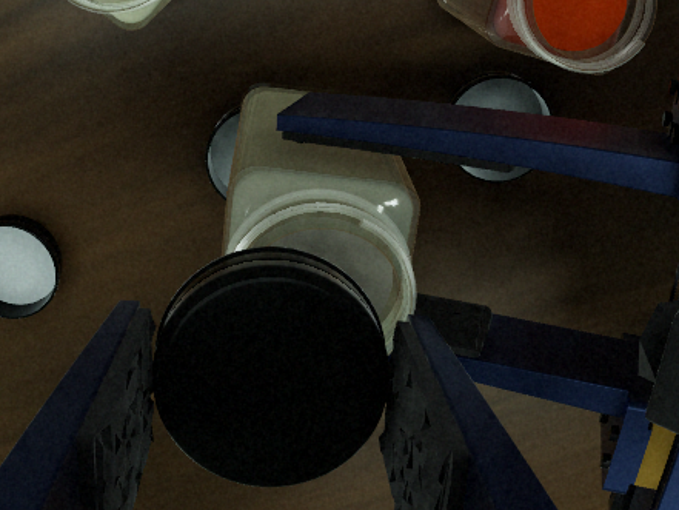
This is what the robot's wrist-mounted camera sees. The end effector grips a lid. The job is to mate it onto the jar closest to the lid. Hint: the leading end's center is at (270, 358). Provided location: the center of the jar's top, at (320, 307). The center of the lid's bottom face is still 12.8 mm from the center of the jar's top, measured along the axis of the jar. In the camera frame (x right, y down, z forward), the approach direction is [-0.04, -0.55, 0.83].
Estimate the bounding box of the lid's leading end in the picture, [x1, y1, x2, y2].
[156, 245, 384, 461]
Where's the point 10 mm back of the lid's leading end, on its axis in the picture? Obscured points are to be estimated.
(270, 378)
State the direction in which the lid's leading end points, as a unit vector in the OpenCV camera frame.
[-0.05, -0.39, 0.92]
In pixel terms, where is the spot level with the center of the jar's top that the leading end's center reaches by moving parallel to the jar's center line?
(270, 324)
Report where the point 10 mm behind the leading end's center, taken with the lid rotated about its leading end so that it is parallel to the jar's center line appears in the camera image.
(270, 388)
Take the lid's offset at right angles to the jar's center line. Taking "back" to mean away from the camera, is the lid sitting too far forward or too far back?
too far back
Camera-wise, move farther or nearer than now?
Nearer
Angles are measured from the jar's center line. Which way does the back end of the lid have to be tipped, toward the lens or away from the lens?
Away from the lens
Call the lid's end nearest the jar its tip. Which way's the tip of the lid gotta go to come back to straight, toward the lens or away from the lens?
Toward
